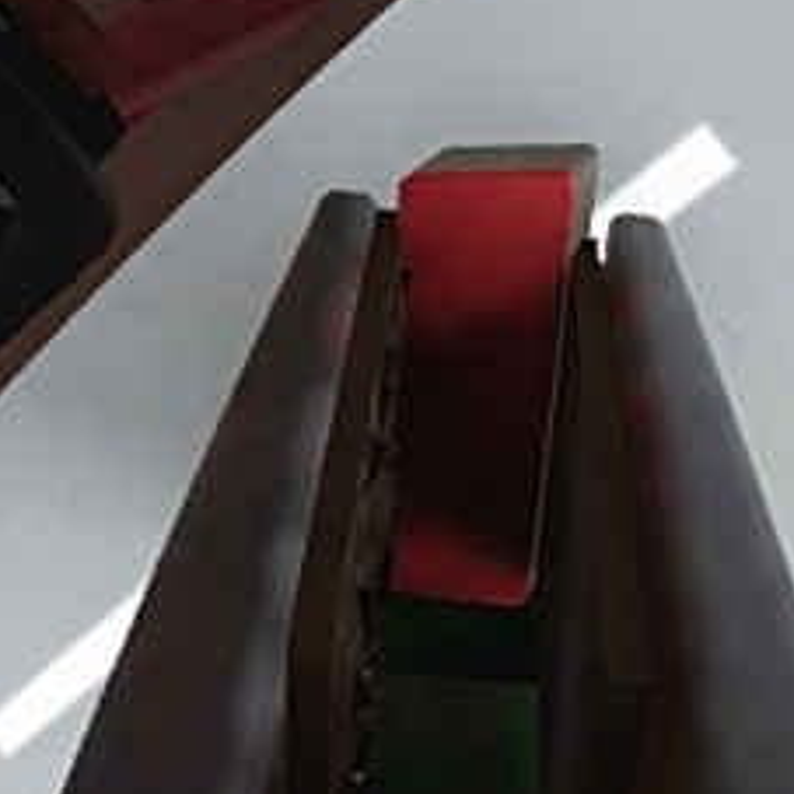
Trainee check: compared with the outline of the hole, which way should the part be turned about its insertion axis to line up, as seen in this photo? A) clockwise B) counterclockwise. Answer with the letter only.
B
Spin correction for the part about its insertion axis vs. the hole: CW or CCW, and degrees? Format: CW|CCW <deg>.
CCW 11.6
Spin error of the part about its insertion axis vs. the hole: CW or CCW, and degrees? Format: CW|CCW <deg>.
CW 11.6
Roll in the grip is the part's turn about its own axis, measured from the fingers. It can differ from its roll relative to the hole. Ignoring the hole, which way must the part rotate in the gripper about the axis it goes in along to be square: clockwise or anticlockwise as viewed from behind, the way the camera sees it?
anticlockwise
